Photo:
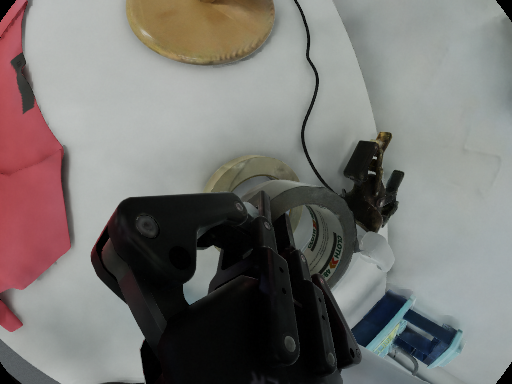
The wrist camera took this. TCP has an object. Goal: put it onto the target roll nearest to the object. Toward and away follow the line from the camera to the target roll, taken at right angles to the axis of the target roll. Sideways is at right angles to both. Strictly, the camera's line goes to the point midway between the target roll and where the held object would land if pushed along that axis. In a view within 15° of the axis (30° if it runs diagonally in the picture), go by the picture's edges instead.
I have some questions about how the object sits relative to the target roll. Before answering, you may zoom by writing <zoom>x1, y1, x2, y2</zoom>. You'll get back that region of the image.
<zoom>140, 100, 370, 330</zoom>
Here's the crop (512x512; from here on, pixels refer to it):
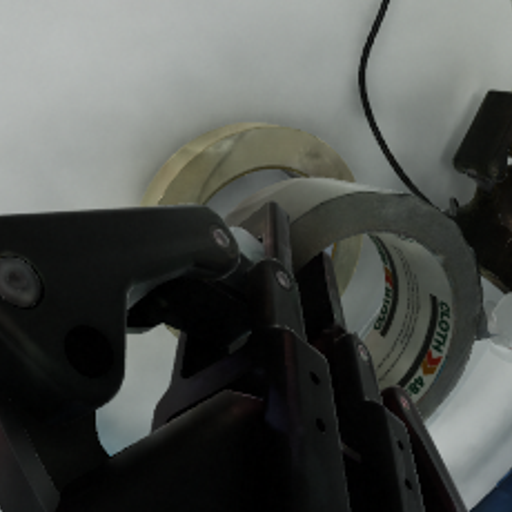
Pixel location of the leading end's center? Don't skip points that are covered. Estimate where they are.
(306, 299)
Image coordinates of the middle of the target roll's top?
(266, 250)
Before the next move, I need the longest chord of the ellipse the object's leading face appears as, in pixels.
241 px
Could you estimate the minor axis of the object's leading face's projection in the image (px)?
206 px
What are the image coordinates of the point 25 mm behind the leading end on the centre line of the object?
(332, 320)
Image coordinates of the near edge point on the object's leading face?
(210, 230)
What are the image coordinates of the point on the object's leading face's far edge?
(381, 351)
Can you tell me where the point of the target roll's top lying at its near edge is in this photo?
(170, 179)
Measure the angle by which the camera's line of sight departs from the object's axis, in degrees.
30°
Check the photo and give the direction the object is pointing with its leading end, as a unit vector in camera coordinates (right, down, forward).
[-0.30, -0.14, 0.94]
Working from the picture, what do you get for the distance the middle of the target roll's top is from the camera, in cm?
22.2 cm
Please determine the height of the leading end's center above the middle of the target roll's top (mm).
33.6 mm
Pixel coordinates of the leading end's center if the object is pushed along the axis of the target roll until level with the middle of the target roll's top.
(269, 271)
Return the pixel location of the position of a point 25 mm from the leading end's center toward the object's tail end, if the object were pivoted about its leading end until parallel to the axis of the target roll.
(340, 324)
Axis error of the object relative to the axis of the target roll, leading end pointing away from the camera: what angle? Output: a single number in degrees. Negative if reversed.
11
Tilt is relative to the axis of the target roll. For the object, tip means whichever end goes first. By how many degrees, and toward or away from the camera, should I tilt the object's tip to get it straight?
11 degrees, toward the camera.
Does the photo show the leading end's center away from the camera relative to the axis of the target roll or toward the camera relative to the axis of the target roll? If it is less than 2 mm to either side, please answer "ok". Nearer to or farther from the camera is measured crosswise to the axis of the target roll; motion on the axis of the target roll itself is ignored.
away
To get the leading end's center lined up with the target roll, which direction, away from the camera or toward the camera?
toward
